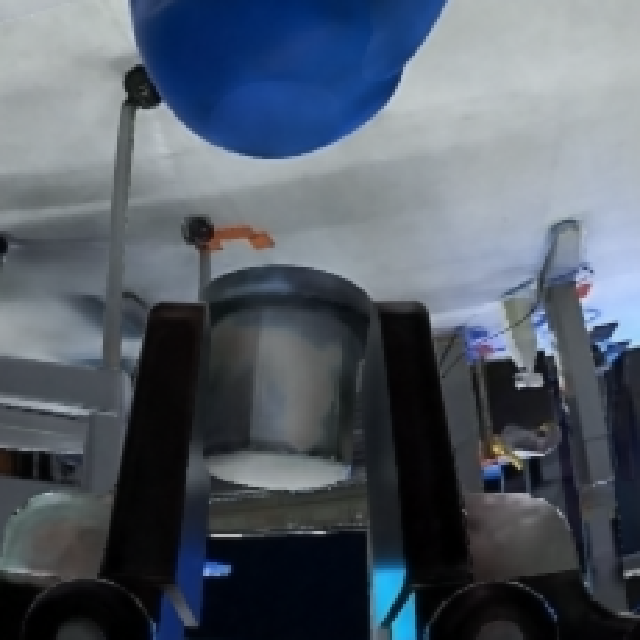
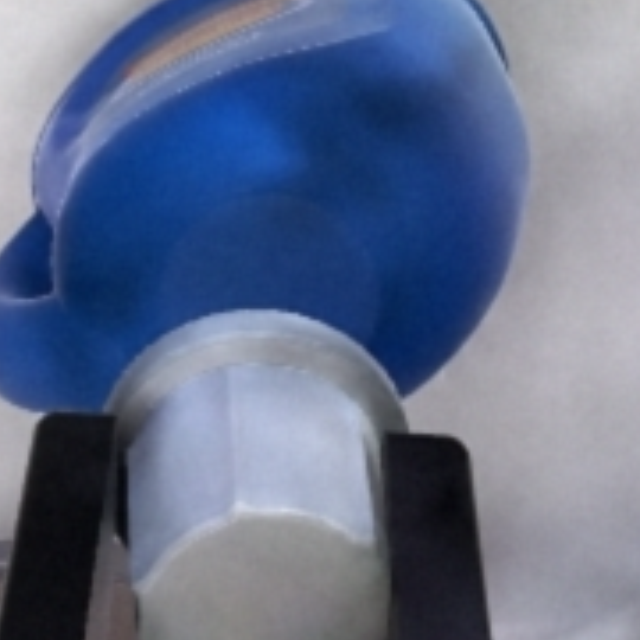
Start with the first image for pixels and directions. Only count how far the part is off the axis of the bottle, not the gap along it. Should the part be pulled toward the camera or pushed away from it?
pushed
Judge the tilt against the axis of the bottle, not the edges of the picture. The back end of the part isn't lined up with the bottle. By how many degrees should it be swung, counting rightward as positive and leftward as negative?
+5°
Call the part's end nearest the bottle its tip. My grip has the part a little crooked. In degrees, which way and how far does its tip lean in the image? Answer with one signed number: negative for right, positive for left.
-5°
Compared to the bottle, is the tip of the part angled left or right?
Right.
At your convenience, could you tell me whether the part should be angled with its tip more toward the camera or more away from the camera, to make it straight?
Toward
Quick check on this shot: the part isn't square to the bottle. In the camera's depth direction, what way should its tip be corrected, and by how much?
Toward the camera, 10°
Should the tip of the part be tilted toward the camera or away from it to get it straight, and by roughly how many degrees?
Toward the camera, 10°
